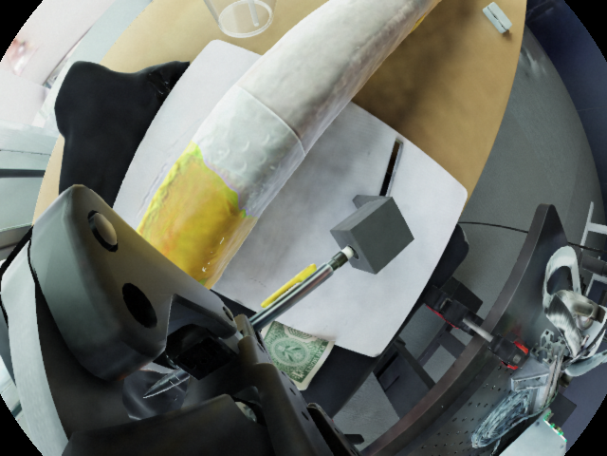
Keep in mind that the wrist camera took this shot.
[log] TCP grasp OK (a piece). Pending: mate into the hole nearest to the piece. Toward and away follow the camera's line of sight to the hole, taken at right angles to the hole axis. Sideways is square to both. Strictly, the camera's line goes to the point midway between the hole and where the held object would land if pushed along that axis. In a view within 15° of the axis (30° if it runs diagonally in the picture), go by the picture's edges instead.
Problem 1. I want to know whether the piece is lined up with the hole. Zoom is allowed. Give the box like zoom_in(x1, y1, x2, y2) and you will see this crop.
zoom_in(280, 190, 380, 290)
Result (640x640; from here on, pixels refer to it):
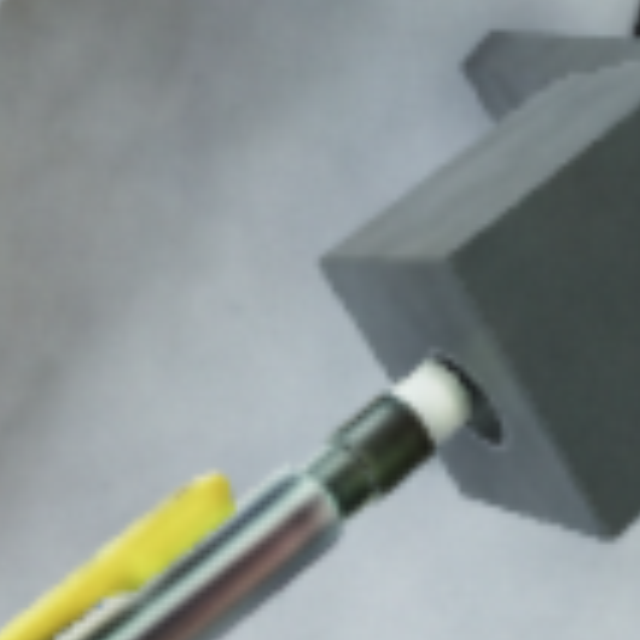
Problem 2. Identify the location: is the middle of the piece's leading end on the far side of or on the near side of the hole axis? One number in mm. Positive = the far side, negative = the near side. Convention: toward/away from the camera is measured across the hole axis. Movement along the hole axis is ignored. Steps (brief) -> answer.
Leading end at [449, 388], hole at [467, 400]
Gap along the axis ≈ 1.8 mm
Pushed straight in, it lands at [464, 376]
Its miss has a component of 12.8 px to the near side
Scale that way ≈ 3.6 px/mm
Offset = 12.8 / 3.6 = 3.6 mm
Answer: -3.6
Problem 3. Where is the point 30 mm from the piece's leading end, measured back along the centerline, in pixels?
[190, 600]
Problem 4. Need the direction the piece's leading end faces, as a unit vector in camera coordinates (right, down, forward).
[0.77, -0.55, 0.32]
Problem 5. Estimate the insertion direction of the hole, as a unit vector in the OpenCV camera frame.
[0.80, -0.56, 0.22]
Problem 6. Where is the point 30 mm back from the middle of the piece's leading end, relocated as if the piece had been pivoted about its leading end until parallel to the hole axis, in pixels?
[181, 597]
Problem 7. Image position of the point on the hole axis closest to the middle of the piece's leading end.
[452, 412]
